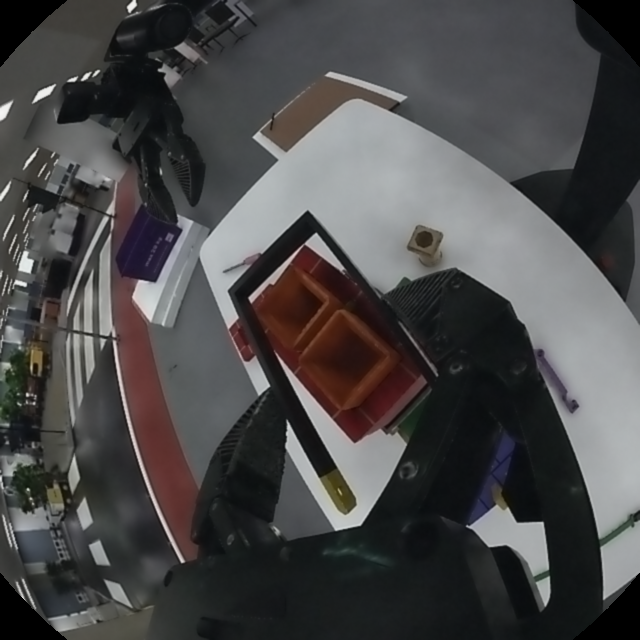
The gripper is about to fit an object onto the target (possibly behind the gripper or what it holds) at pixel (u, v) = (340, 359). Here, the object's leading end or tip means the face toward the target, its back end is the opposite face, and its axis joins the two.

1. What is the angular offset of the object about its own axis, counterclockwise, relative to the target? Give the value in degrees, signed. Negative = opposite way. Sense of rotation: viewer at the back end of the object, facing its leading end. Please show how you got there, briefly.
Across its leading end, its midline runs from [277, 258] to [412, 478]
Matched to the target, that would run from [261, 277] to [439, 459]
So it's rolled about 12° clockwise
Answer: -12
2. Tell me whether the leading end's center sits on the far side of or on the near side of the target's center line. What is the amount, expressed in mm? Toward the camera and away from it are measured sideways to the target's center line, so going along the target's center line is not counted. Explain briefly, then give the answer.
Leading end at [335, 353], target at [340, 359]
Gap along the axis ≈ 2.0 mm
Pushed straight on, it lands at [337, 354]
Its miss has a component of 4.3 px to the far side
Scale that way ≈ 1.66 px/mm
Offset = 4.3 / 1.66 = 2.6 mm
Answer: far side, 2.6 mm
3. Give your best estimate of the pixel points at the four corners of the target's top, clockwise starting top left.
[339, 305], [395, 355], [341, 414], [294, 361]
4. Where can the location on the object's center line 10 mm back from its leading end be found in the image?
[327, 352]
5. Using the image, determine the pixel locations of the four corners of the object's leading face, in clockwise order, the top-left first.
[241, 295], [318, 220], [479, 437], [352, 506]
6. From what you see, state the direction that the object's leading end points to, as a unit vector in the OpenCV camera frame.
[0.49, 0.18, 0.86]
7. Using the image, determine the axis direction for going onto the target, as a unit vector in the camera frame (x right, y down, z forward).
[0.48, 0.18, 0.86]
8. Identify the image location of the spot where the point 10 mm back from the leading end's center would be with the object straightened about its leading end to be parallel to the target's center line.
[327, 352]
